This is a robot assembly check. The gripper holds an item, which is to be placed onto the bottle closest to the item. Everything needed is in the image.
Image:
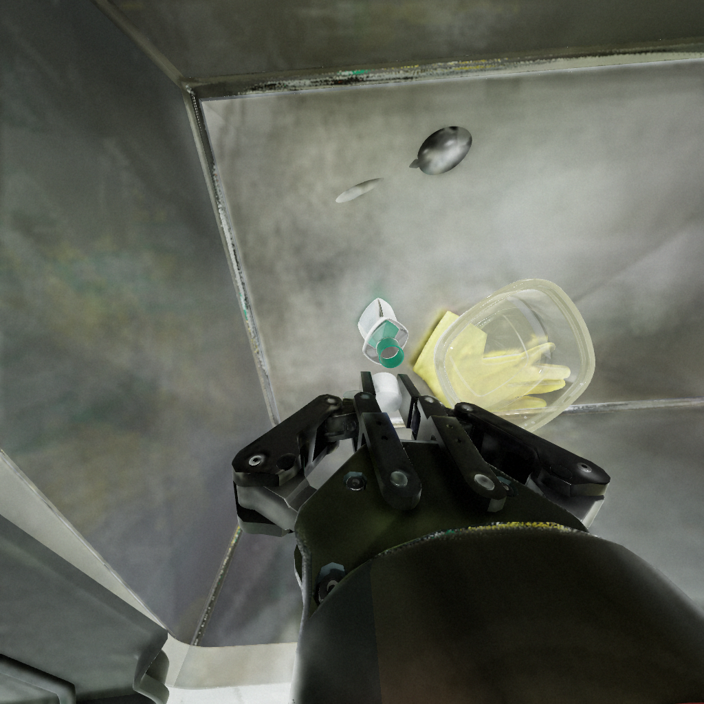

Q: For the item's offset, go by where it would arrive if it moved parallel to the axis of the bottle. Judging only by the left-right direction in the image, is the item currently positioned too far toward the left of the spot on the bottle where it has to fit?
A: Yes
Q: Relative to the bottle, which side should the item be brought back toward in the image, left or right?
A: Right
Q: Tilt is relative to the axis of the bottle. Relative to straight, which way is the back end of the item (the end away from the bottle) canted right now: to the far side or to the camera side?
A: Far side
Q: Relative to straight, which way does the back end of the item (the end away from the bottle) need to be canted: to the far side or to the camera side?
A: Camera side
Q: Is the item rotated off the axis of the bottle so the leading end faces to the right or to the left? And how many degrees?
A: right, 3.0°
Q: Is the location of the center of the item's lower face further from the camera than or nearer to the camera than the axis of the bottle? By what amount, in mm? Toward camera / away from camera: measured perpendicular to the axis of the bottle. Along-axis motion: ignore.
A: further, 7.5 mm
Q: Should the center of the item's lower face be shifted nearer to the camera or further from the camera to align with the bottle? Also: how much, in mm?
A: nearer, 7.5 mm
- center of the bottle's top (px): [391, 357]
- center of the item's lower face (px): [381, 384]
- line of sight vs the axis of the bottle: 27.4°
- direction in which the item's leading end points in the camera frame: [-0.03, -0.55, 0.83]
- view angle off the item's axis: 42.4°
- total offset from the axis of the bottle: 15.5 mm
